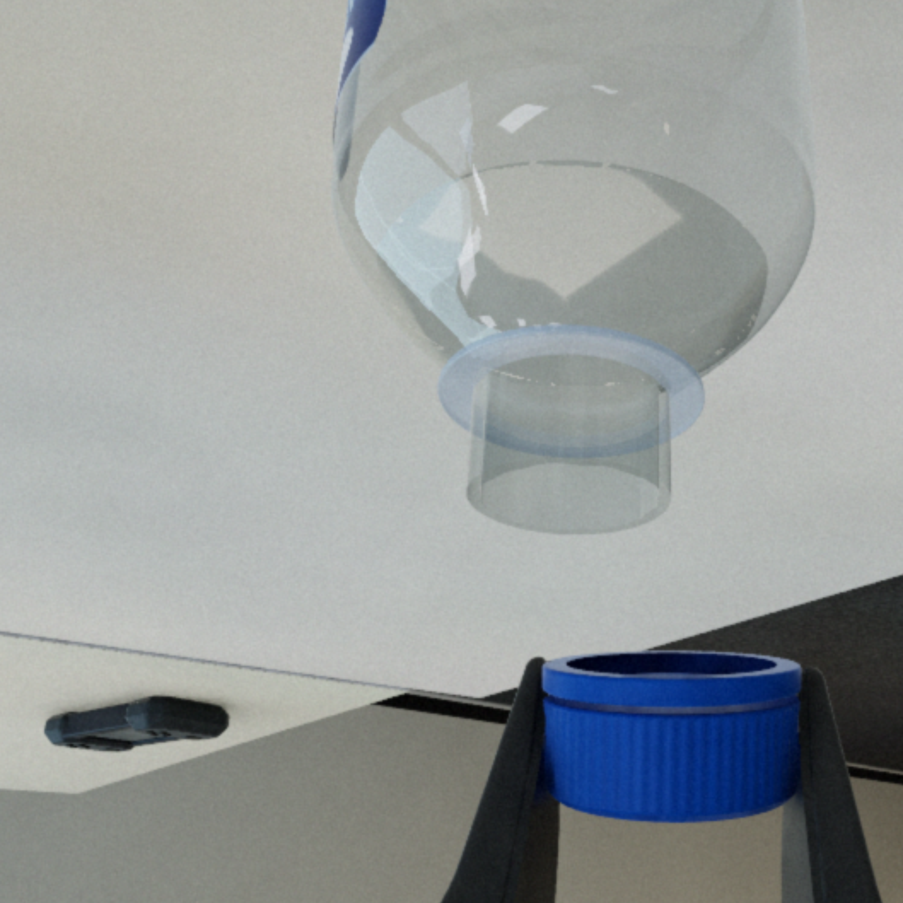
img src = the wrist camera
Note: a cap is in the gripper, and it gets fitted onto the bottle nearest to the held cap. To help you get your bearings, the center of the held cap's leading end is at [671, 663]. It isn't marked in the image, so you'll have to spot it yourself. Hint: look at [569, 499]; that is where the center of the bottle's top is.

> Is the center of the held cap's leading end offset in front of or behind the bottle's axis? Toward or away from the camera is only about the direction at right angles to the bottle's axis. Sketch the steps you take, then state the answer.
Leading end at [671, 663], bottle at [569, 499]
Gap along the axis ≈ 18.0 mm
Pushed straight on, it lands at [670, 520]
Its miss has a component of 19.4 px away from the viewer
Scale that way ≈ 3.08 px/mm
Offset = 19.4 / 3.08 = 6.3 mm
So: Behind
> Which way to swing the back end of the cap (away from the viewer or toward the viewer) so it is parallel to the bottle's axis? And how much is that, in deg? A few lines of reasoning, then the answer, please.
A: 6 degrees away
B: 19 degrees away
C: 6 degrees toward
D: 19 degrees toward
If it were straight, the cap would be seen about 77° from end-on
It's seen about 96° from end-on
Its back end leans 96 - 77 = 19° away from the viewer, so its leading end points toward the viewer
So: D
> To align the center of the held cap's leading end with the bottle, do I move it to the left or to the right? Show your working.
Leading end at [671, 663], bottle at [569, 499]
Gap along the axis ≈ 18.0 mm
Pushed straight on, it lands at [670, 520]
Its miss has a component of 101.2 px to the right
Scale that way ≈ 8.33 px/mm
Offset = 101.2 / 8.33 = 12.1 mm
So: Left
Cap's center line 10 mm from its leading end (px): [671, 747]
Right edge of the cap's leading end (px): [799, 662]
